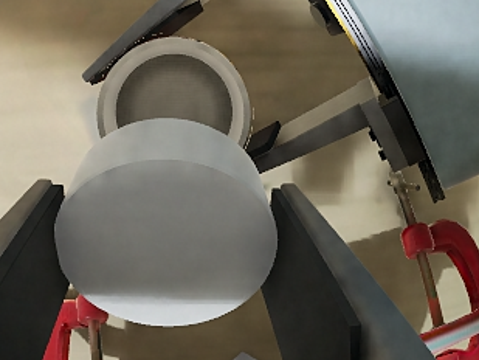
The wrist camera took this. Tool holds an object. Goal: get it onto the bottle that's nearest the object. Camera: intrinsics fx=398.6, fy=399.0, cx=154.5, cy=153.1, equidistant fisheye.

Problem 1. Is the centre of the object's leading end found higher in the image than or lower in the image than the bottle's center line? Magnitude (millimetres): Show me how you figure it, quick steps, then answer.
Leading end at (167, 208), bottle at (173, 114)
Gap along the axis ≈ 15.1 mm
Pushed straight on, it lands at (167, 195)
Its miss has a component of 81.3 px down in the image
Scale that way ≈ 3.31 px/mm
Offset = 81.3 / 3.31 = 24.6 mm
So: 24.6 mm lower
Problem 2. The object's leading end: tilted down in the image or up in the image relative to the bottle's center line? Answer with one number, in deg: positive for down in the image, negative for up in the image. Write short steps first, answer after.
Leading end at (167, 208)
10 mm back along its center line: (165, 232)
If it were straight, that would be at (166, 219)
The difference has a component of 13.5 px down in the image
At about 3.86 px/mm, that's 13.5 / 3.86 = 3.5 mm
Its back end leans asin(3.5 / 10) = 20° that way, so its leading end points up in the image
So: -20
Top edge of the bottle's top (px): (173, 36)
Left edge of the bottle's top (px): (95, 115)
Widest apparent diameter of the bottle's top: 155 px
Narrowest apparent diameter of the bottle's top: 153 px
